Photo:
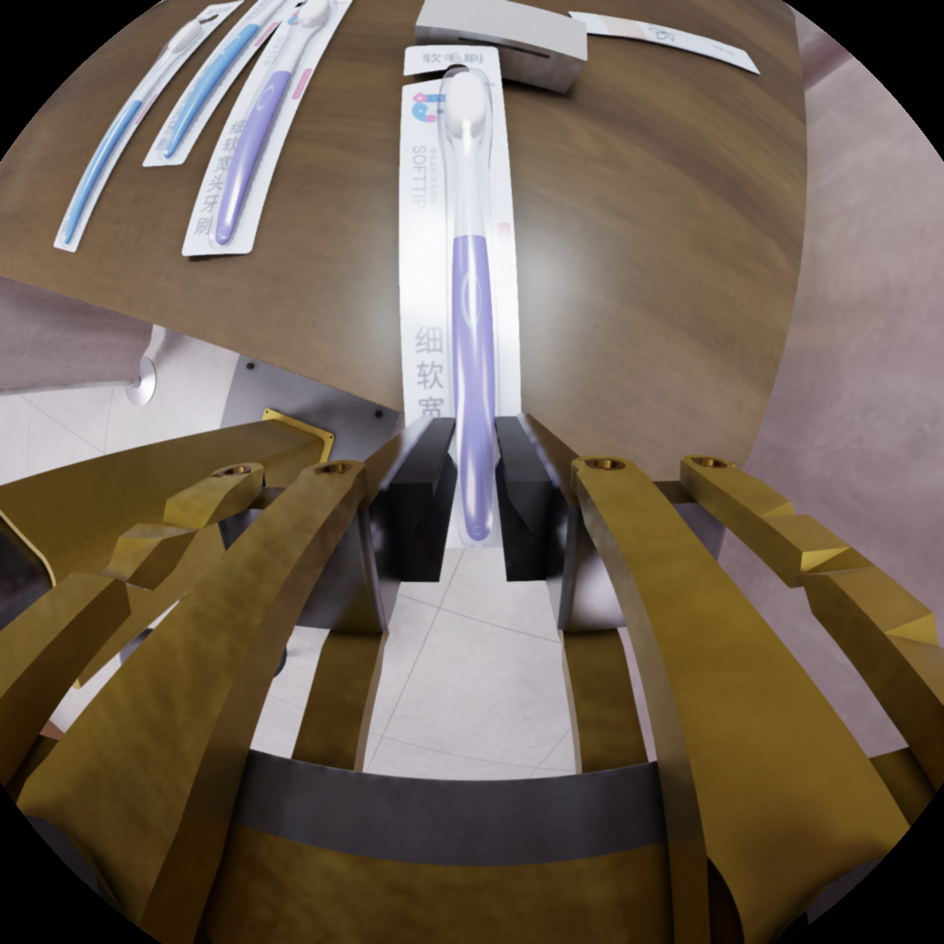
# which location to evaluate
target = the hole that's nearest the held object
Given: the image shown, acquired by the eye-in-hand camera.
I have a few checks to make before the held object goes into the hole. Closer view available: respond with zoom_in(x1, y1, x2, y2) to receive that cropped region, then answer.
zoom_in(220, 0, 580, 360)
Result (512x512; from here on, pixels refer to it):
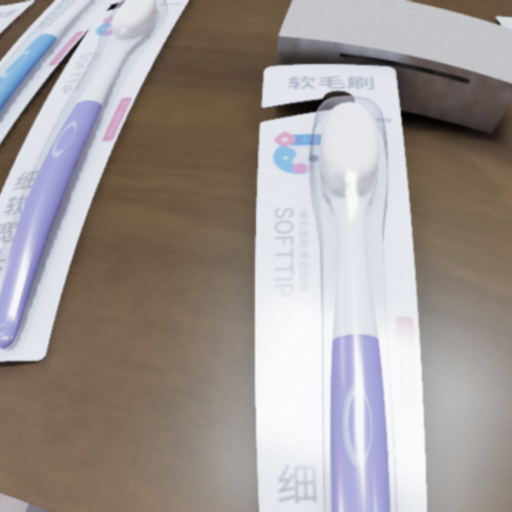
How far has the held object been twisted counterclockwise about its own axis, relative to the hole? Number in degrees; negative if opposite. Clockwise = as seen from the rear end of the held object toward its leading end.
4
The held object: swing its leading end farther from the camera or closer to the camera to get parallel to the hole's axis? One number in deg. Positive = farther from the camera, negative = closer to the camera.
1
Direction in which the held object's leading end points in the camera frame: [-0.04, -0.97, -0.23]
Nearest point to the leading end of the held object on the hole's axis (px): x=404, y=71
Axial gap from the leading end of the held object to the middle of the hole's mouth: 3.7 mm
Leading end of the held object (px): x=329, y=64
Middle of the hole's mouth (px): x=405, y=66
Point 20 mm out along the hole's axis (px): x=400, y=100
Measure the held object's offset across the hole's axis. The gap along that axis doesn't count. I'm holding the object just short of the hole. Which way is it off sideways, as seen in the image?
Left.
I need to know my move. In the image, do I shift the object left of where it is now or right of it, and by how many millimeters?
Right of it, 23.5 mm
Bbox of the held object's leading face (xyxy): [265, 63, 393, 67]
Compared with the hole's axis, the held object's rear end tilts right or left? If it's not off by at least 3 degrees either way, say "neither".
Right
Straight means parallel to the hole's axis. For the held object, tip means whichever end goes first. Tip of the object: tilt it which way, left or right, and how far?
9° to the right
